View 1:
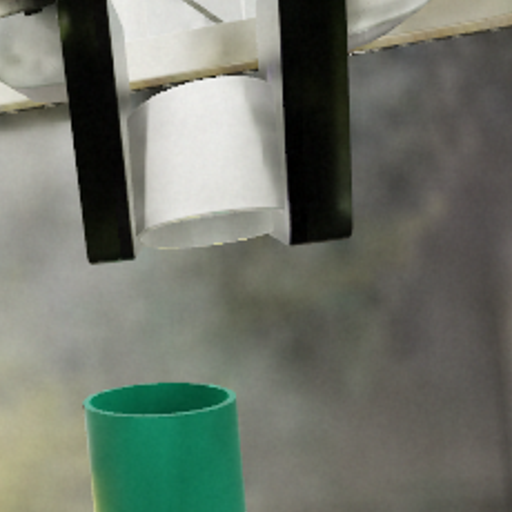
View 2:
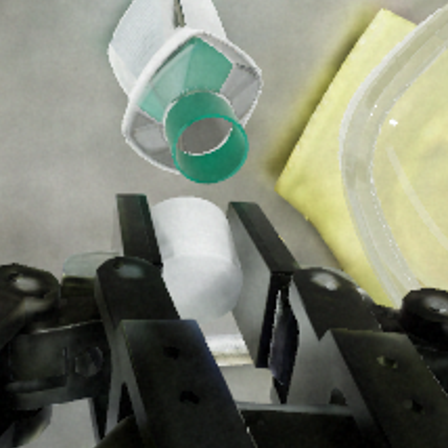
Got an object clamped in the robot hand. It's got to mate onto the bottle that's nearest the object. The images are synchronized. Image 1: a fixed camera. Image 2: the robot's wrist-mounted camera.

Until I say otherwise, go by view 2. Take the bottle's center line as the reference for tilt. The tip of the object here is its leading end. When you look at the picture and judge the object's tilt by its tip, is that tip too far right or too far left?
The tip is too far right.
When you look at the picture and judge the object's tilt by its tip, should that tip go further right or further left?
The tip should go further left.
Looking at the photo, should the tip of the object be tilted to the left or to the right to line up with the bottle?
To the left.
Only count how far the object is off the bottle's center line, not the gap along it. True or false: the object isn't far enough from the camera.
False
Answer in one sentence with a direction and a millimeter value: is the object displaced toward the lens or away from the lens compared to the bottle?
It is displaced 7.5 mm away from the lens.
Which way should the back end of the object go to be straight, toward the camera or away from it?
Toward the camera, by 9°.
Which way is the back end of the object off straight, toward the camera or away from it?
Away from the camera, by 9°.
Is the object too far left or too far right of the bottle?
left
